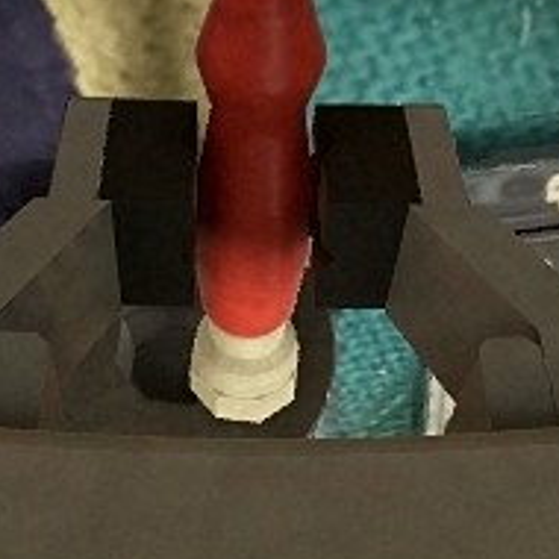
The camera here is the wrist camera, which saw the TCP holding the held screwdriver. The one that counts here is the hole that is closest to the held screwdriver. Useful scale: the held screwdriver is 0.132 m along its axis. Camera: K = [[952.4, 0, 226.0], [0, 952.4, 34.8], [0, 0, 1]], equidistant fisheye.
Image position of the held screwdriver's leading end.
(243, 379)

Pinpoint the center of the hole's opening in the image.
(176, 346)

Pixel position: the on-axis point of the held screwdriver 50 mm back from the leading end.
(257, 125)

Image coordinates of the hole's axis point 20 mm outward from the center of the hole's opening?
(166, 309)

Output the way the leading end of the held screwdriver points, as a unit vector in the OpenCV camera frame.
[-0.02, 0.81, 0.59]

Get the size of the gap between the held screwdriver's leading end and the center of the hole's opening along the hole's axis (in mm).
4.9 mm

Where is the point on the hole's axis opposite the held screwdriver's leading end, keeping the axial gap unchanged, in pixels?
(173, 338)

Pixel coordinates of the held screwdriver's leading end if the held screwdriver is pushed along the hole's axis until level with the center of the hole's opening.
(243, 386)

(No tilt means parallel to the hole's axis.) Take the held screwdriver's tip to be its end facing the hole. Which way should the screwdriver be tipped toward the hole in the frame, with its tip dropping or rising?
rising

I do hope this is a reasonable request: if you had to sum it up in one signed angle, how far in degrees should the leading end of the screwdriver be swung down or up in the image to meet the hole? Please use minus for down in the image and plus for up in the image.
+20.4°

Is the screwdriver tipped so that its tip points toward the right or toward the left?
Its tip points toward the left.

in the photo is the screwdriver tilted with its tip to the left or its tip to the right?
left

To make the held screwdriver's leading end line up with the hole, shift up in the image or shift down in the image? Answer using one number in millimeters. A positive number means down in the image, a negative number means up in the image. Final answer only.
-6.3

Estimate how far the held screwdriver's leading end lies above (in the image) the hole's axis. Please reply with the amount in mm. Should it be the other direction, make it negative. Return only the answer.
-6.3
